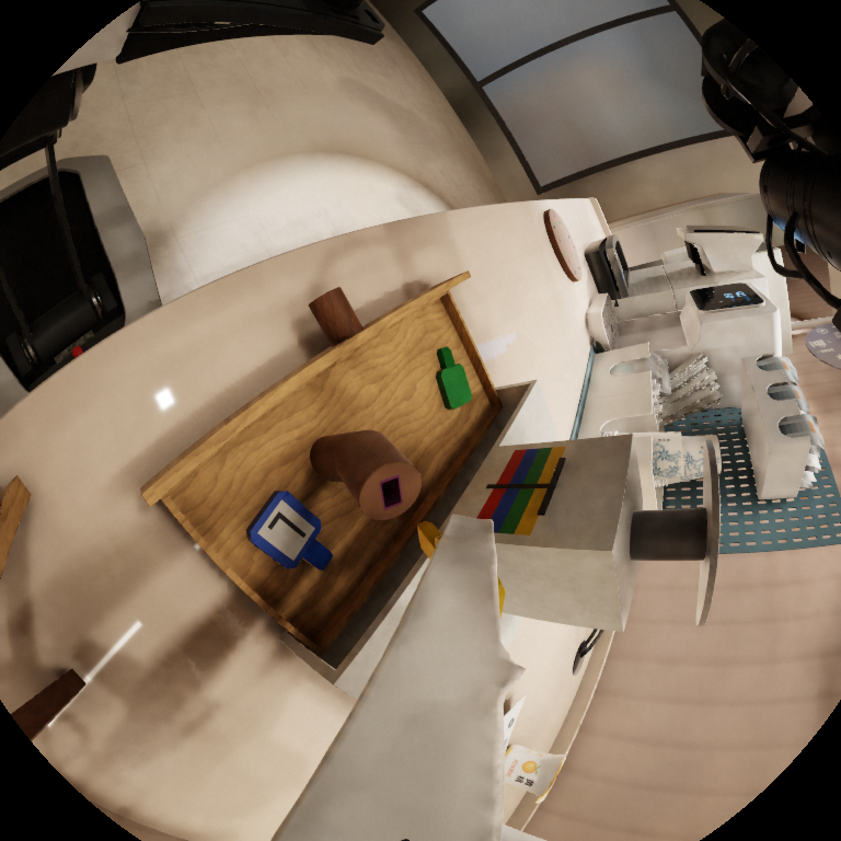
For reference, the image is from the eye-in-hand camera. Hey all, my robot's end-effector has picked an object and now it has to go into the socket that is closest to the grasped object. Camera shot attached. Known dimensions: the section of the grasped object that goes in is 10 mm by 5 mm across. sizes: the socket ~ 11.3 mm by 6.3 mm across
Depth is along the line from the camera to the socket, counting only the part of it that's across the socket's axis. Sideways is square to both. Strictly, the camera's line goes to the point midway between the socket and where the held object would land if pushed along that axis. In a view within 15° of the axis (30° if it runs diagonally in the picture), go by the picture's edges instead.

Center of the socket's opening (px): [391, 493]
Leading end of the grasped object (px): [422, 530]
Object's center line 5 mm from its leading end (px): [429, 539]
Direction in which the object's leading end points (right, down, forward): [-0.50, -0.39, 0.78]
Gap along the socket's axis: 15.9 mm
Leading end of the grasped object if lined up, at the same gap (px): [413, 520]
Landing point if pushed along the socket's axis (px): [399, 503]

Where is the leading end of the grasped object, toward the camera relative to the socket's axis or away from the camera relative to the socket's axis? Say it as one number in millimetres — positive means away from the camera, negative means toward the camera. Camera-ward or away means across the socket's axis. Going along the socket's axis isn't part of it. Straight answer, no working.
6.7

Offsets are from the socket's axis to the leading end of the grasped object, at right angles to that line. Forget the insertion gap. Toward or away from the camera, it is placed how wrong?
Too far away from the camera
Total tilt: 1°
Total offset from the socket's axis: 6.7 mm
